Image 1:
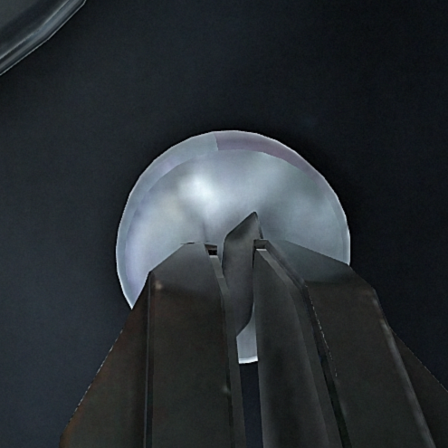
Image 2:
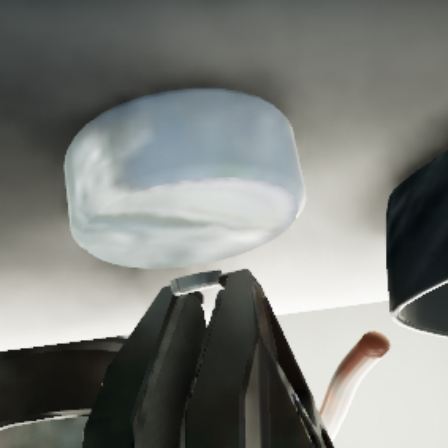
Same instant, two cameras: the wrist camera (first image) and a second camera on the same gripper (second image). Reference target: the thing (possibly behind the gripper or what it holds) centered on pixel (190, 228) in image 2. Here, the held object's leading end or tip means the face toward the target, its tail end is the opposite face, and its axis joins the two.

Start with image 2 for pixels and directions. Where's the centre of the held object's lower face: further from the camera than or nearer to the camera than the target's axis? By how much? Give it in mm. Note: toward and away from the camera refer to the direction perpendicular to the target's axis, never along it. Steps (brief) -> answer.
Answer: Image 2: leading end at (195, 275), target at (190, 228)
Image 1: leading end at (239, 275), target at (233, 257)
Let g be the gap along the axis, d the offset away from image 2's camera, and s the offset to the right in image 2
s ≈ -0.4 mm
In image 2 it looks 7.1 mm out along the axis: 0.92 g + 0.39 d = 7.1
In image 1 it looks 2.7 mm out along the axis: 0.28 g - 0.72 d - 0.64 s = 2.7
Solving: g = 7.9 mm, d = -0.3 mm
Answer: Nearer, 0.3 mm
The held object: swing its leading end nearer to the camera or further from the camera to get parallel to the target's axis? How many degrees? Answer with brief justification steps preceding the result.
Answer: If it were straight, the held object would be seen about 71° from end-on
It's seen about 88° from end-on
Its tail end leans 88 - 71 = 17° further from the camera, so its leading end points nearer to the camera
Answer: Further, 17°
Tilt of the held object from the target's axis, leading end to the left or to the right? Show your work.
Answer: Leading end at (195, 275)
10 mm back along its center line: (213, 339)
If it were straight, that would be at (205, 339)
The difference has a component of 7.8 px to the right
At about 6.73 px/mm, that's 7.8 / 6.73 = 1.2 mm
Its tail end leans asin(1.2 / 10) = 7° that way, so its leading end points to the left
Answer: Left
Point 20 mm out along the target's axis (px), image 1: (245, 299)
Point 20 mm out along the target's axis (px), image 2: (210, 353)
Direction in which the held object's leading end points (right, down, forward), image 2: [-0.27, -0.96, 0.03]
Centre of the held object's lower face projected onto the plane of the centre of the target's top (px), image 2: (187, 228)
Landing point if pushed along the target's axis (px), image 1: (234, 261)
